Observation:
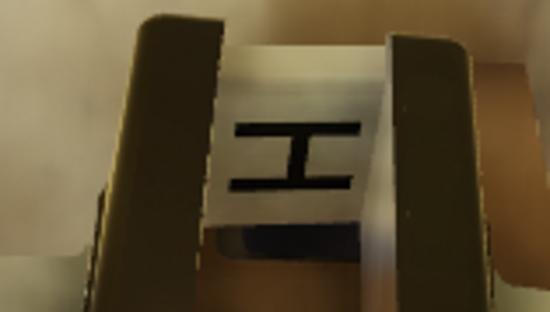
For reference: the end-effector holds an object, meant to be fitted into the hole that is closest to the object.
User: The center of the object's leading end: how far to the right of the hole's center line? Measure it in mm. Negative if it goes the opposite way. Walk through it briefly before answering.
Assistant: Leading end at (280, 210), hole at (350, 231)
Gap along the axis ≈ 2.4 mm
Pushed straight in, it lands at (277, 227)
Its miss has a component of 73.0 px to the left
Scale that way ≈ 10.52 px/mm
Offset = 73.0 / 10.52 = 6.9 mm
Answer: -6.9
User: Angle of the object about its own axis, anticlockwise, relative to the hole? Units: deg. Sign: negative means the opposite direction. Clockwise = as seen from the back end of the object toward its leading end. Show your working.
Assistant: Across its leading end, its midline runs from (177, 213) to (379, 207)
Matched to the hole, that would run from (177, 207) to (380, 213)
So it's rolled about 4° anticlockwise
Answer: 4
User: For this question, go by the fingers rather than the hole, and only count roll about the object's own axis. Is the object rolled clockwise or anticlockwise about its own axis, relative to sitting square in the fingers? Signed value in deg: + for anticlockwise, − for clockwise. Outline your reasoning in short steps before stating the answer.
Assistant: Across its leading end, its midline runs from (177, 213) to (379, 207)
Square in the fingers, that would run from (178, 202) to (380, 217)
So it's rolled about 8° anticlockwise
Answer: 8
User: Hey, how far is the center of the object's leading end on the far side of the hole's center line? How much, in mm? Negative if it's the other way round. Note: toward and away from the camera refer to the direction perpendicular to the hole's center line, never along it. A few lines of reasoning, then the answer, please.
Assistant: Leading end at (280, 210), hole at (350, 231)
Gap along the axis ≈ 2.4 mm
Pushed straight in, it lands at (277, 227)
Its miss has a component of 6.4 px nearer to the camera
Scale that way ≈ 7.95 px/mm
Offset = 6.4 / 7.95 = 0.8 mm
Answer: -0.8
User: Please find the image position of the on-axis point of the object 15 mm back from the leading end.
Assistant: (295, 96)
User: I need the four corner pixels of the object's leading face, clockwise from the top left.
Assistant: (176, 193), (376, 189), (382, 226), (179, 232)
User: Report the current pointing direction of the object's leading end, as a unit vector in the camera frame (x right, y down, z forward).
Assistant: [-0.15, 0.79, 0.60]
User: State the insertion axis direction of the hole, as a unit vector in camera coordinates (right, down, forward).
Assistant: [-0.15, 0.80, 0.58]
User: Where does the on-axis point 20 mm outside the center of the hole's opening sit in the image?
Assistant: (378, 78)
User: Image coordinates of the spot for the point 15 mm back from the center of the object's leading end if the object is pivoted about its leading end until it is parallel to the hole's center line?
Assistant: (296, 94)
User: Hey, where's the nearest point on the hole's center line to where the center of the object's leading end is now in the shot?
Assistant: (353, 214)
